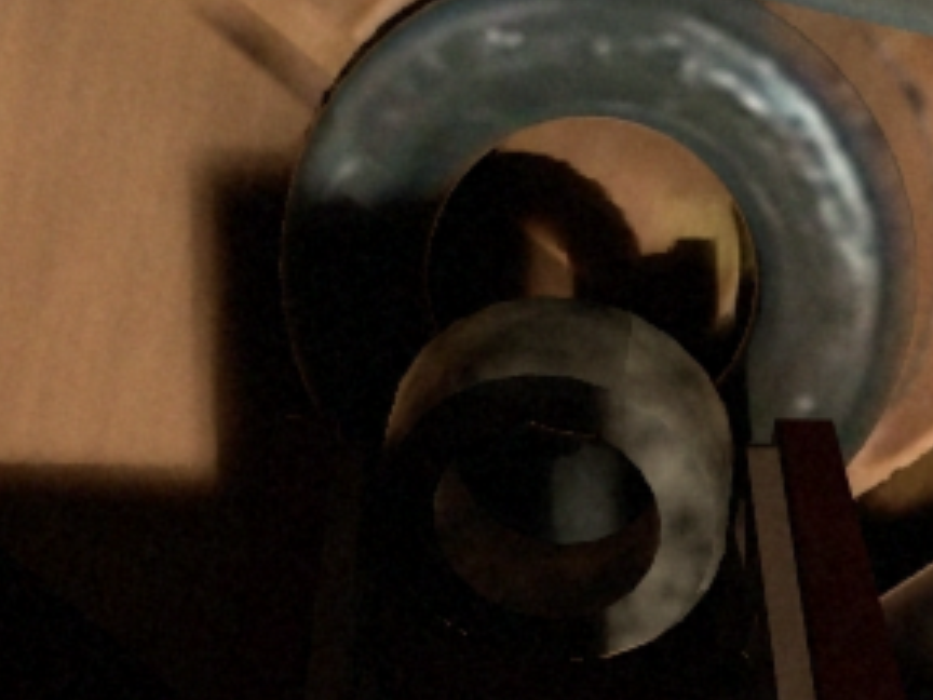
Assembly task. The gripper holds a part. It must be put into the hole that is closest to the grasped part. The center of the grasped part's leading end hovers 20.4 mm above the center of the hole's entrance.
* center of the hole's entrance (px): (585, 293)
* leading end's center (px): (558, 453)
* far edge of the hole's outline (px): (540, 487)
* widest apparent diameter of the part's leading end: 349 px
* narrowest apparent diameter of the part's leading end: 300 px
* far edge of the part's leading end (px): (524, 593)
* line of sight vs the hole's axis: 14.4°
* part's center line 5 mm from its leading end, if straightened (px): (552, 480)
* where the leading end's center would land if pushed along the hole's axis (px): (577, 364)

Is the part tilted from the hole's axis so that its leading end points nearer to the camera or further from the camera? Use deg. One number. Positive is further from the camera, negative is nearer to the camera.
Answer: -10.3

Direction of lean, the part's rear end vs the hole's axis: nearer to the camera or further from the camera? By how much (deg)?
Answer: further, 10.3°

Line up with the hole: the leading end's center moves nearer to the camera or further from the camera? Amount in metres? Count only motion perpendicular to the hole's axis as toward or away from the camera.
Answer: nearer, 0.0058 m

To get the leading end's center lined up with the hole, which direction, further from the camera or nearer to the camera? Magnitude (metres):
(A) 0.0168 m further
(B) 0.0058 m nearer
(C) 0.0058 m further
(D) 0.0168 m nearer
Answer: B
